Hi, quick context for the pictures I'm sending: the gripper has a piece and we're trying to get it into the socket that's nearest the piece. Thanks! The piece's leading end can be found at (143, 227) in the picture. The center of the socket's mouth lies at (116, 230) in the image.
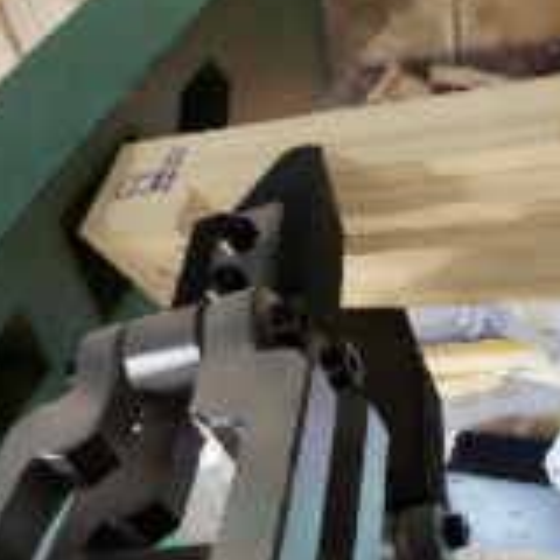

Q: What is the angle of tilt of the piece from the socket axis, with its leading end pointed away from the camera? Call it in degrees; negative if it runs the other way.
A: 16
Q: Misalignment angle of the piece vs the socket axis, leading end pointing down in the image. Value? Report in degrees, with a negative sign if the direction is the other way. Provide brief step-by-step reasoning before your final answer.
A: Leading end at (143, 227)
50 mm back along its center line: (329, 214)
If it were straight, that would be at (351, 280)
The difference has a component of 56.7 px up in the image
At about 5.1 px/mm, that's 56.7 / 5.1 = 11.1 mm
Its back end leans asin(11.1 / 50) = 13° that way, so its leading end points down in the image
=> 13
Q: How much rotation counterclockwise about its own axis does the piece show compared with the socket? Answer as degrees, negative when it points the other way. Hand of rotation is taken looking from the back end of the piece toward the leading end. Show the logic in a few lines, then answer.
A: Across its leading end, its midline runs from (122, 272) to (163, 185)
Matched to the socket, that would run from (116, 265) to (168, 192)
So it's rolled about 11° counterclockwise
=> 11
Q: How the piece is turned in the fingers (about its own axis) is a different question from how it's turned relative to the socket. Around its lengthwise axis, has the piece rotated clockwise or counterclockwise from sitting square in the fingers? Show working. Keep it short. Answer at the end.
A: Across its leading end, its midline runs from (122, 272) to (163, 185)
Square in the fingers, that would run from (116, 265) to (168, 192)
So it's rolled about 11° counterclockwise
=> counterclockwise
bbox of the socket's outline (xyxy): [58, 133, 164, 324]
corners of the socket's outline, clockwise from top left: (130, 133), (164, 238), (105, 324), (58, 220)
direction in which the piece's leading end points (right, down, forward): [-0.83, 0.15, 0.54]
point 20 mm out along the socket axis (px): (191, 251)
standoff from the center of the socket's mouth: 7.3 mm
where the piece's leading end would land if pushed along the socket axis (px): (117, 220)
